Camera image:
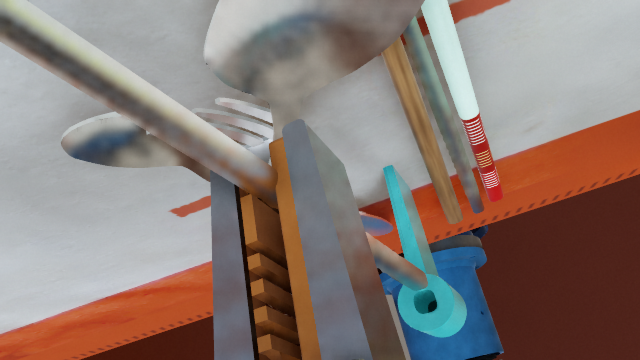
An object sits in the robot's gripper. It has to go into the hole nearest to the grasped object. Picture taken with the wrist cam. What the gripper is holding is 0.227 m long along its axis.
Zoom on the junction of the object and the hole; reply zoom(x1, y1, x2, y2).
zoom(390, 240, 490, 340)
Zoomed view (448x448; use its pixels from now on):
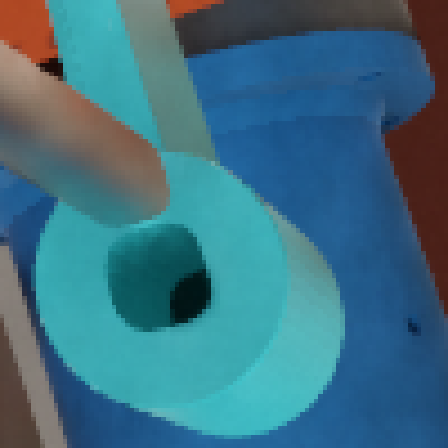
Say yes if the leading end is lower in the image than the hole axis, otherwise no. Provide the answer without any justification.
no
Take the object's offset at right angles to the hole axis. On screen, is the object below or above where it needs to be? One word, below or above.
above
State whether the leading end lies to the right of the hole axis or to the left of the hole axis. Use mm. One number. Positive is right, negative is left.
3
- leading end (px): x=130, y=186
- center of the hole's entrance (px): x=158, y=277
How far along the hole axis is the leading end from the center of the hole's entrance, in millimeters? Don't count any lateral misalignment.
Can't tell exactly when looking along the axis: probably 4 to 25 mm. A look from the side would help.
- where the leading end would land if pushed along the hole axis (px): x=192, y=231
